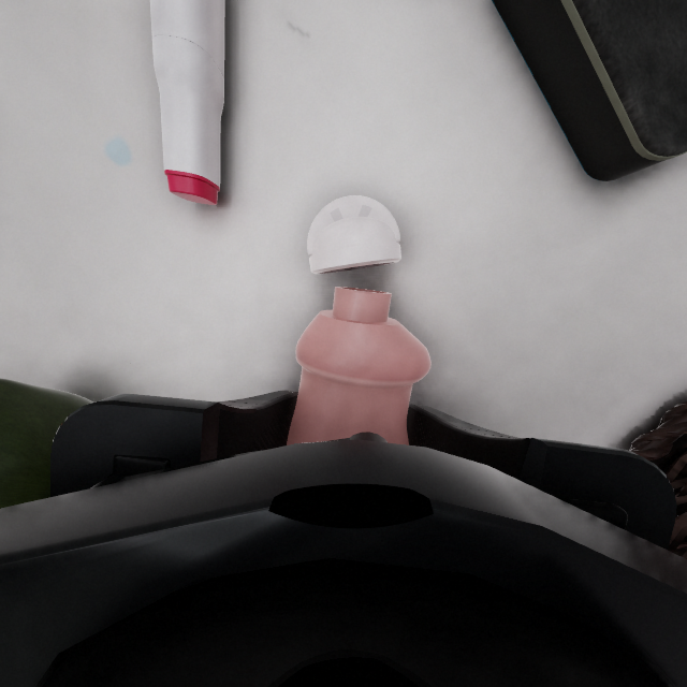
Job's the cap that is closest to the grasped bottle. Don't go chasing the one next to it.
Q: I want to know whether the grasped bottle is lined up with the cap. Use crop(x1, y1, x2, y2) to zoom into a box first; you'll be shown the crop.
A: crop(230, 240, 460, 470)
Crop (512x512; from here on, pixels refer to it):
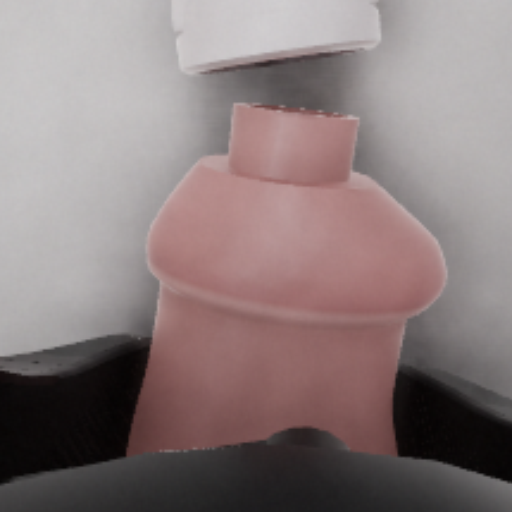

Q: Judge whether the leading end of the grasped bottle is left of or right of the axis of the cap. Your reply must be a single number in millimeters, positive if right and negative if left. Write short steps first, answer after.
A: Leading end at (296, 110), cap at (279, 61)
Gap along the axis ≈ 7.2 mm
Pushed straight in, it lands at (290, 60)
Its miss has a component of 11.3 px right
Scale that way ≈ 6.91 px/mm
Offset = 11.3 / 6.91 = 1.6 mm
Answer: 1.6

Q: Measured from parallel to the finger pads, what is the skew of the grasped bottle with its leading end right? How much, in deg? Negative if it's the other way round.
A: 1

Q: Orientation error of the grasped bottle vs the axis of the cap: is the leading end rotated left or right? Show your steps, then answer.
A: Leading end at (296, 110)
50 mm back along its center line: (257, 400)
If it were straight, that would be at (328, 400)
The difference has a component of 70.1 px left
At about 5.67 px/mm, that's 70.1 / 5.67 = 12.4 mm
Its back end leans asin(12.4 / 50) = 14° that way, so its leading end points right
Answer: Right
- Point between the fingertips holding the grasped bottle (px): (267, 402)
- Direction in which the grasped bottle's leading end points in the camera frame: [0.11, -0.96, -0.27]
